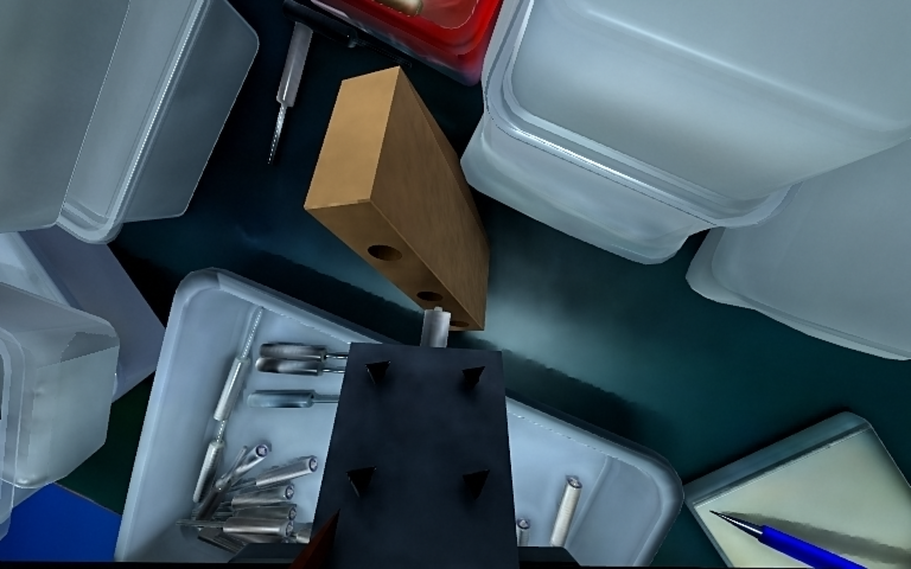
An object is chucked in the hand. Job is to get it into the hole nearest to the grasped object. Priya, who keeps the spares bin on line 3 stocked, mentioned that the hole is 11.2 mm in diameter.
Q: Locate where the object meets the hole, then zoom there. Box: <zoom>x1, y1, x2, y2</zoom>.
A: <zoom>380, 250, 500, 370</zoom>
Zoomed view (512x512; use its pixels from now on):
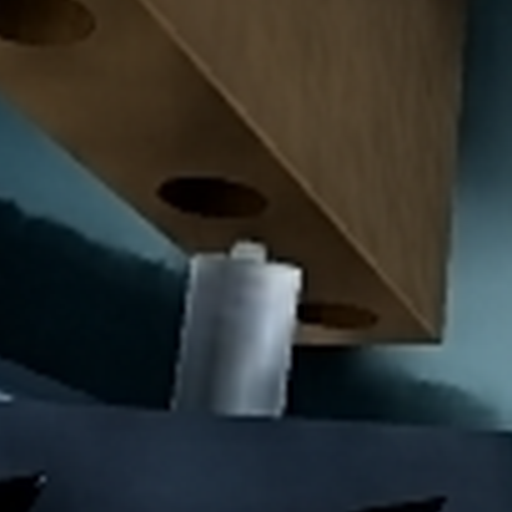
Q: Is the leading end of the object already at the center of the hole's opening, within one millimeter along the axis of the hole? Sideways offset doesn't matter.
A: no
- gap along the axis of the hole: 5.5 mm
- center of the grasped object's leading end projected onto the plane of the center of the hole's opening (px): [256, 188]
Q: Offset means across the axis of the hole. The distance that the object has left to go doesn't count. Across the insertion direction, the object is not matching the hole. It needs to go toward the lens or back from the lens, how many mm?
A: Back from the lens, 4.4 mm.
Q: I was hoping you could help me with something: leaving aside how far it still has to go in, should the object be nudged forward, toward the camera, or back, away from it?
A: back
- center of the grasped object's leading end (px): [250, 242]
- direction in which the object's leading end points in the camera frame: [0.13, -0.98, 0.13]
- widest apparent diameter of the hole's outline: 113 px
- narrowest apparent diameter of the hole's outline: 38 px
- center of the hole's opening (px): [212, 198]
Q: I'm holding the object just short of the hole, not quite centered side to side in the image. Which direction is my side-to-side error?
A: Rightward.
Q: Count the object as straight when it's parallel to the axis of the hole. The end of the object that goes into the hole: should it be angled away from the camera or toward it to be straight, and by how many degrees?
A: Away from the camera, 14.5°
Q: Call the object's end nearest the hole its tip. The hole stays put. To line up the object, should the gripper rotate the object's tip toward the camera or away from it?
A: Rotate the tip 14.5° away from the camera.
